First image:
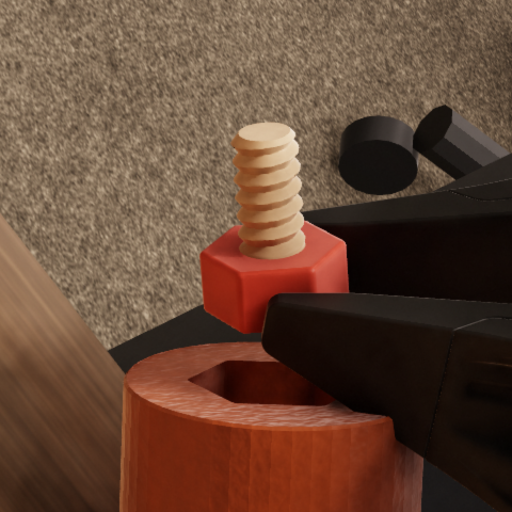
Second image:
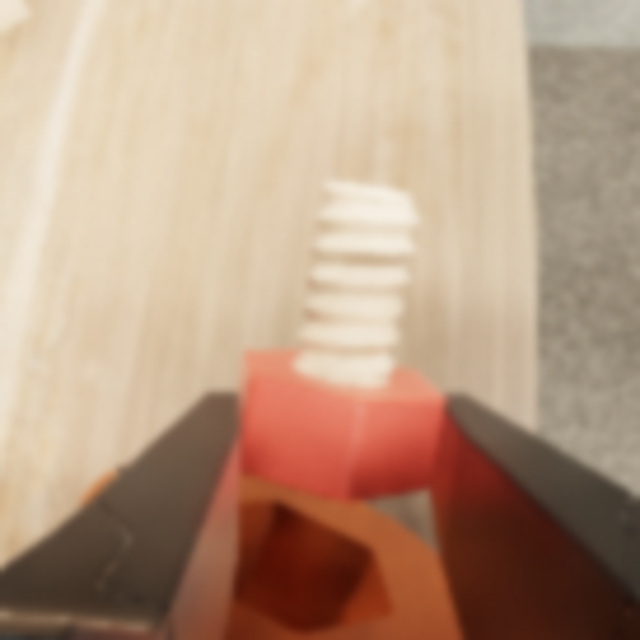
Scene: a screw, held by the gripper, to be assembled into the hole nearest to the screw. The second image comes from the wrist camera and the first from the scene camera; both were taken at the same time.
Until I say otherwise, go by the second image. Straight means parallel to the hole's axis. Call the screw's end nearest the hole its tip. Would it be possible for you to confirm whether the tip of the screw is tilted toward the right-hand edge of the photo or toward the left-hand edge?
It is tilted toward the right-hand edge.
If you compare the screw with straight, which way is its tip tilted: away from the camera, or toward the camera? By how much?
Toward the camera, 4 degrees
